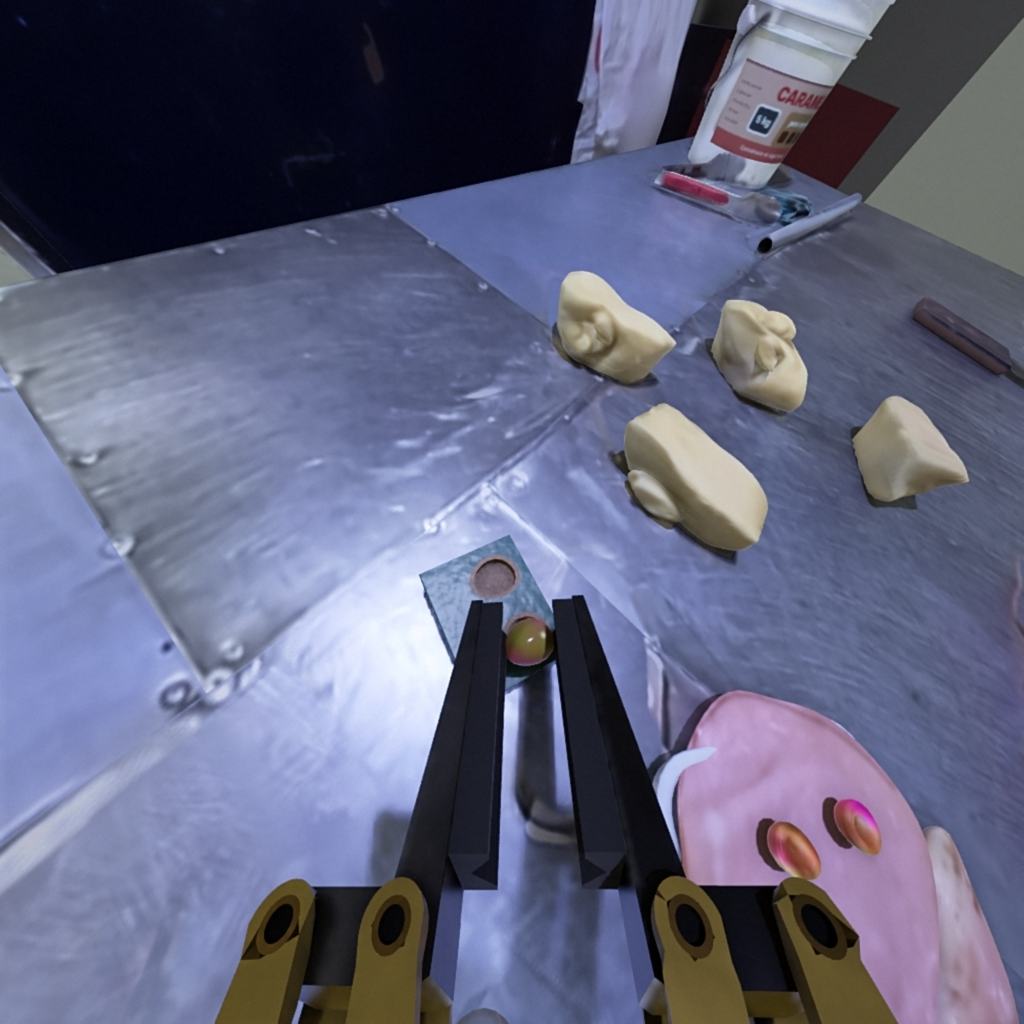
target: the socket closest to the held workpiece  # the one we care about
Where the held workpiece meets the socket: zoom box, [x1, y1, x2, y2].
[440, 590, 560, 710]
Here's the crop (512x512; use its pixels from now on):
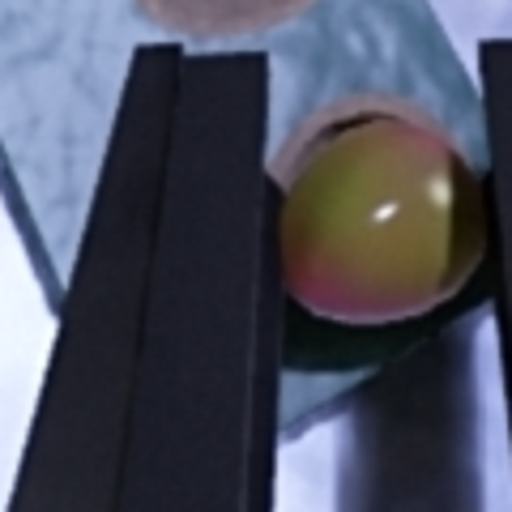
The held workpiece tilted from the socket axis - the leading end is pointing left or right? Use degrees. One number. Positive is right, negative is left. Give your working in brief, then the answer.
Leading end at [376, 230]
10 mm back along its center line: [402, 207]
If it were straight, that would be at [399, 220]
The difference has a component of 3.6 px right
At about 11.17 px/mm, that's 3.6 / 11.17 = 0.3 mm
Its back end leans asin(0.3 / 10) = 2° that way, so its leading end points left
So: -2
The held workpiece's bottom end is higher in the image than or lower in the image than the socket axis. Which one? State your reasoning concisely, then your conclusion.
Leading end at [376, 230], socket at [365, 205]
Gap along the axis ≈ 25.6 mm
Pushed straight in, it lands at [329, 250]
Its miss has a component of 44.9 px down in the image
Scale that way ≈ 9.68 px/mm
Offset = 44.9 / 9.68 = 4.6 mm
So: Lower
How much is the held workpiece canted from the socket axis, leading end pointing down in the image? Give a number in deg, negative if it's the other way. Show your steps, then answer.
Leading end at [376, 230]
10 mm back along its center line: [402, 207]
If it were straight, that would be at [399, 220]
The difference has a component of 13.2 px up in the image
At about 12.27 px/mm, that's 13.2 / 12.27 = 1.1 mm
Its back end leans asin(1.1 / 10) = 6° that way, so its leading end points down in the image
So: 6
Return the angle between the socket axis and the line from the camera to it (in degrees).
13
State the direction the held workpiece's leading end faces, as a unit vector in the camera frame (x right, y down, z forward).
[-0.19, 0.54, 0.82]
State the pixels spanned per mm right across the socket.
8.7
